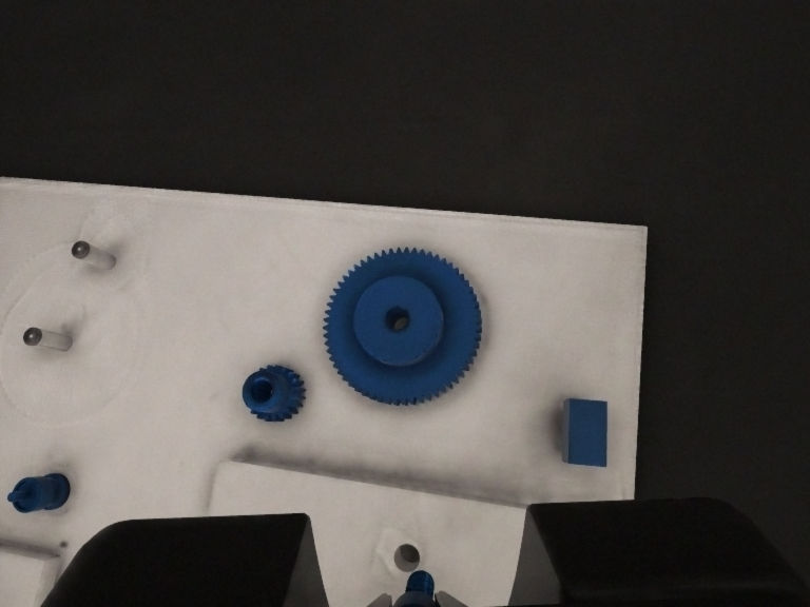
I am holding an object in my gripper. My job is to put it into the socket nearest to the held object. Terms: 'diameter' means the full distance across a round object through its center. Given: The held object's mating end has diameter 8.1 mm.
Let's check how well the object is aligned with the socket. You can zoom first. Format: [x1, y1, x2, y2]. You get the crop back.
[390, 497, 500, 607]
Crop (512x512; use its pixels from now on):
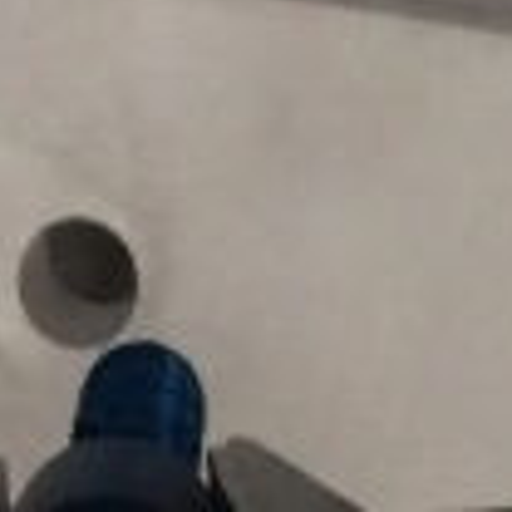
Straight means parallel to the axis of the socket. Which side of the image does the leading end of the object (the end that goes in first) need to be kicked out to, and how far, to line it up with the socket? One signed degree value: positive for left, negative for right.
-2°
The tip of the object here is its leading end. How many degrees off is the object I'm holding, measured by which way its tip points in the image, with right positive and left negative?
-2°
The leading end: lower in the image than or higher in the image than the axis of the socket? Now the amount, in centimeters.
0.2 cm lower
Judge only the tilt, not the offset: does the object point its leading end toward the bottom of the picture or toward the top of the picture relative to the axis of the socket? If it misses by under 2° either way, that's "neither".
up
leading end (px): (143, 401)
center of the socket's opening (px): (77, 282)
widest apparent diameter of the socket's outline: 130 px
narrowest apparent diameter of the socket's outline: 118 px
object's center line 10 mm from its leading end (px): (132, 470)
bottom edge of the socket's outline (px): (77, 348)
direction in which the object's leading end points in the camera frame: [0.10, 0.09, 0.99]
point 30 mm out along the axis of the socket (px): (12, 389)
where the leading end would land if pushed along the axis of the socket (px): (178, 315)
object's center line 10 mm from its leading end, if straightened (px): (125, 445)
